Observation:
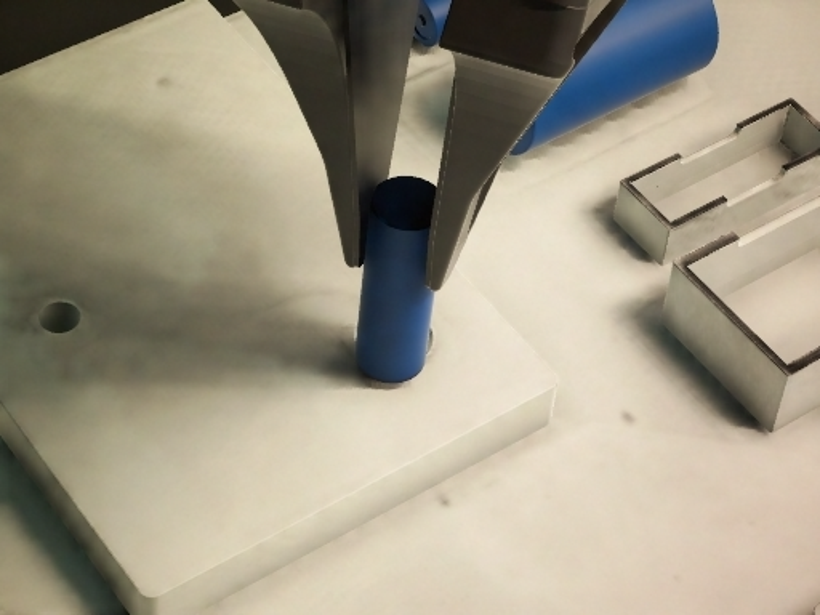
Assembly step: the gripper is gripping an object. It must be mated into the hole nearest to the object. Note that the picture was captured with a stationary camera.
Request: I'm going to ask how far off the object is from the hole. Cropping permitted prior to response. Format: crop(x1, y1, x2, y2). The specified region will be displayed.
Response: crop(160, 150, 510, 500)
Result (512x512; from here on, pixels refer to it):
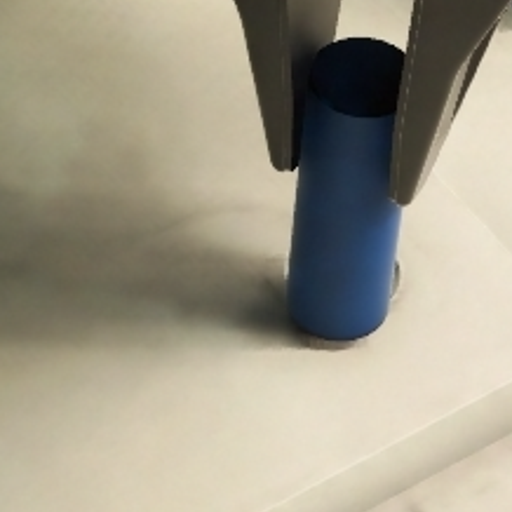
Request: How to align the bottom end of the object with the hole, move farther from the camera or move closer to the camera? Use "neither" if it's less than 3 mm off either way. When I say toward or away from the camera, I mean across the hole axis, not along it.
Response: farther
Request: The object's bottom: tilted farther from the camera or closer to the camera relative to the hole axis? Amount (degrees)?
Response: 0°
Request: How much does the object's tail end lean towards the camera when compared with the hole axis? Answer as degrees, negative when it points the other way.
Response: 0
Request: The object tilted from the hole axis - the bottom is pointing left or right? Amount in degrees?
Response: 1° left
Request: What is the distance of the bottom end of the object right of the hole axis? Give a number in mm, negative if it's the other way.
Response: -0.4
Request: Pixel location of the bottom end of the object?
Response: (337, 303)
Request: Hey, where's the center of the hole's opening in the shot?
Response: (342, 271)
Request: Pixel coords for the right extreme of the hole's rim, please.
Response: (399, 276)
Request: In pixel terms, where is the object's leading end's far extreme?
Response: (340, 264)
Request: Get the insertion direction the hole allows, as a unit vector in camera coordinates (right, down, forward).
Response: [-0.06, 0.66, 0.75]
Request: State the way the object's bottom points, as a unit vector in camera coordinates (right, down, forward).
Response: [-0.08, 0.66, 0.75]
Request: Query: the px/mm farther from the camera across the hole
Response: 5.0
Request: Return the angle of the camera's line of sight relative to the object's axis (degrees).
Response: 40
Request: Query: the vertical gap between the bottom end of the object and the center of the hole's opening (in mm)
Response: 1.6
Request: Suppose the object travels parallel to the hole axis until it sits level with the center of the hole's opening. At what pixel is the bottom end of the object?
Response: (336, 310)
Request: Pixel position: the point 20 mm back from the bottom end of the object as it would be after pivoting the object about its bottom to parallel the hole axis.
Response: (344, 214)
